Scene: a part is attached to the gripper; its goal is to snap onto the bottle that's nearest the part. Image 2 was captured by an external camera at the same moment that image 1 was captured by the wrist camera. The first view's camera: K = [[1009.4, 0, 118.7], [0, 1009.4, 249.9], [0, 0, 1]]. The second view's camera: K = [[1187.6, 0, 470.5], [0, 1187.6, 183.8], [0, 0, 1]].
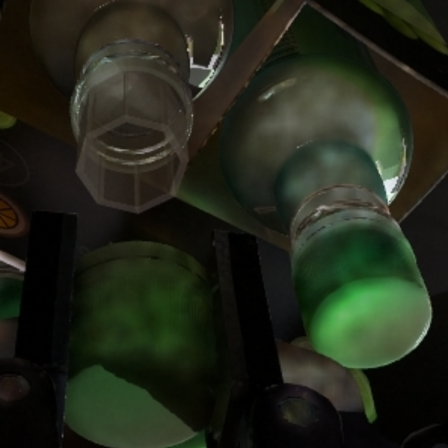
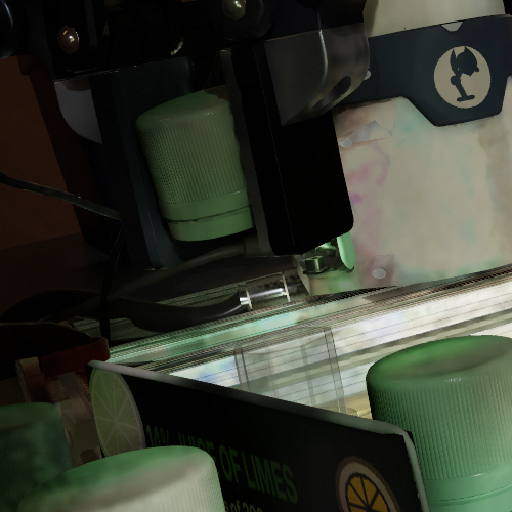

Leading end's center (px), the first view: (137, 293)
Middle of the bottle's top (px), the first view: (131, 165)
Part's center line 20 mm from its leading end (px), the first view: (137, 391)
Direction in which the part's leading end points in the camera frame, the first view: [0.02, -0.71, 0.71]
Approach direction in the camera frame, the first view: [0.01, -0.57, 0.82]
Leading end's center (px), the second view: (237, 215)
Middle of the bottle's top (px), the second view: (282, 340)
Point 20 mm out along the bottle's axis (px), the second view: (263, 241)
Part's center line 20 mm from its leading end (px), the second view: (205, 114)
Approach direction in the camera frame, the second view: [0.18, 0.98, 0.11]
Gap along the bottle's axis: 26.8 mm
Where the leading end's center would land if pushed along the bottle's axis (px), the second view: (265, 353)
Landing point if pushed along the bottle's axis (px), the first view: (137, 207)

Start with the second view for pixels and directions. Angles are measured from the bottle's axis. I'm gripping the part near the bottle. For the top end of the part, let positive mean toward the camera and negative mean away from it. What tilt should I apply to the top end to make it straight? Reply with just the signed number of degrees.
-9

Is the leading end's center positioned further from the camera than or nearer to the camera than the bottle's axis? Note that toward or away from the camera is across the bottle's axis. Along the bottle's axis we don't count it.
Nearer

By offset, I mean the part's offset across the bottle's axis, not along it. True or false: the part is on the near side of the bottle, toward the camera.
True

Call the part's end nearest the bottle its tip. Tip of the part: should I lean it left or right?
Left.

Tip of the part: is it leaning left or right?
Right.

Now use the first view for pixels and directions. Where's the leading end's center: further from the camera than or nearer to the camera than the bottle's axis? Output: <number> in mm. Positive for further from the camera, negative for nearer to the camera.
9.0

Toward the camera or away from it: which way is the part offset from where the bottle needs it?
Away

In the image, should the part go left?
Yes
